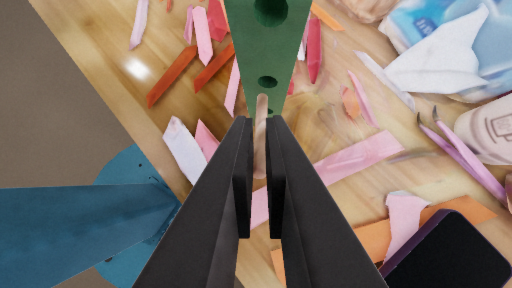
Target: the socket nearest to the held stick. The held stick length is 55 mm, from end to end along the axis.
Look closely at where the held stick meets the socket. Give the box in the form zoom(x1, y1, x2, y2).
zoom(200, 50, 300, 150)
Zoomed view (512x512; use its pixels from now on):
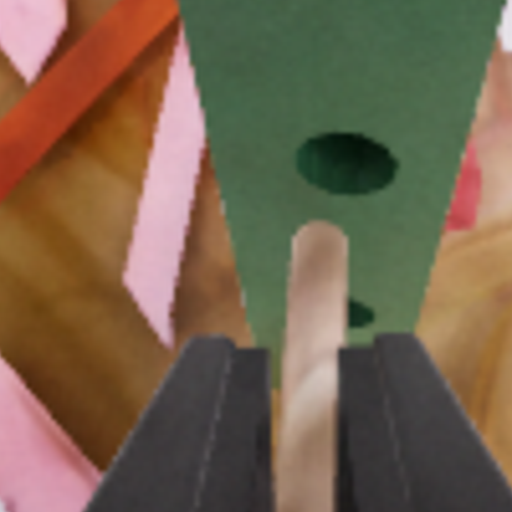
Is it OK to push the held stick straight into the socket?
No. Tilt the held stick's tail end 4° left and 23° away from the camera, pivoting on its leading end. Move the held stick 4.0 mm toward the camera. Then slide it straight in.
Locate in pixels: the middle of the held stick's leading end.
[319, 241]
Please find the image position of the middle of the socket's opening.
[345, 166]
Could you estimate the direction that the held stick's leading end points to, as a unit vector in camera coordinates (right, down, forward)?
[0.05, -0.82, 0.57]
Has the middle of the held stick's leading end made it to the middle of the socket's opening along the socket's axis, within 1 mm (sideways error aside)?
no
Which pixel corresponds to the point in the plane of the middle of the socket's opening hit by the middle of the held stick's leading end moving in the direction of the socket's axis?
[328, 182]
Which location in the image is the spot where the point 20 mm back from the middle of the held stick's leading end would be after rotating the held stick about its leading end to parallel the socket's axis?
[298, 390]
